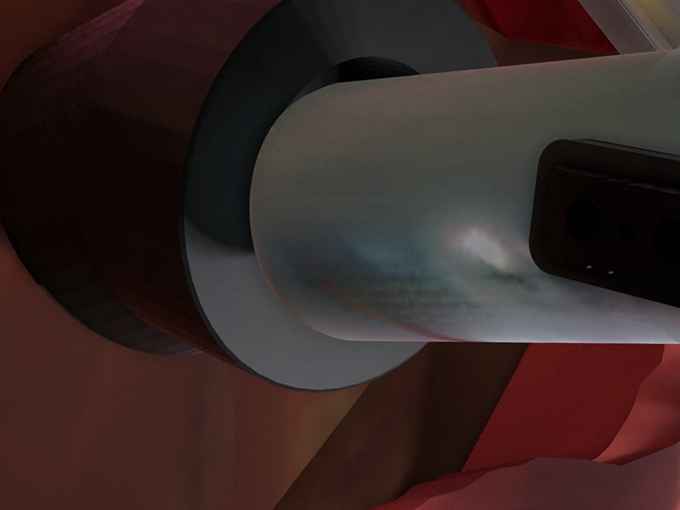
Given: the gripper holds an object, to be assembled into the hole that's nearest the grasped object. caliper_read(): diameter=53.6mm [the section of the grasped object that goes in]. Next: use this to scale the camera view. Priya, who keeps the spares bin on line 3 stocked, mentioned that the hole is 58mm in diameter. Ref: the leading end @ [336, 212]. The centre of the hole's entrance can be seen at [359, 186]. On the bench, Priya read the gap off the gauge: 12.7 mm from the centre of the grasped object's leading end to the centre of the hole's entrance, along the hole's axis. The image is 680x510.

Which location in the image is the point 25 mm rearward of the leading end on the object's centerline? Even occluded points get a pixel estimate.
[424, 208]
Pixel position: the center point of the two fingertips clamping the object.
[663, 198]
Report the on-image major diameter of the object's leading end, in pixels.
245
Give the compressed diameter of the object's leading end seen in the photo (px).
173
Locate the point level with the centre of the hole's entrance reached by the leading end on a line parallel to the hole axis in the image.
[298, 199]
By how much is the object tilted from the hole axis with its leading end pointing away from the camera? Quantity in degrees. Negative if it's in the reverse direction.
-1
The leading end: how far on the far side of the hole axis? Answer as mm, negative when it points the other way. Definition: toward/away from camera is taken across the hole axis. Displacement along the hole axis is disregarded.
-15.9
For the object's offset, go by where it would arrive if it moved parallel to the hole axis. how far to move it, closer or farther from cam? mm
farther, 15.9 mm
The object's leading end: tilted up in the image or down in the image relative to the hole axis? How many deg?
15° down
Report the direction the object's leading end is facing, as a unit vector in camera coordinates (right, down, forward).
[-0.71, 0.01, 0.70]
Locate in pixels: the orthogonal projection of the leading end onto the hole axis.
[397, 198]
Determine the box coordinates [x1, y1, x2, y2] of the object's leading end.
[244, 89, 418, 334]
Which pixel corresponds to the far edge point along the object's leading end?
[417, 238]
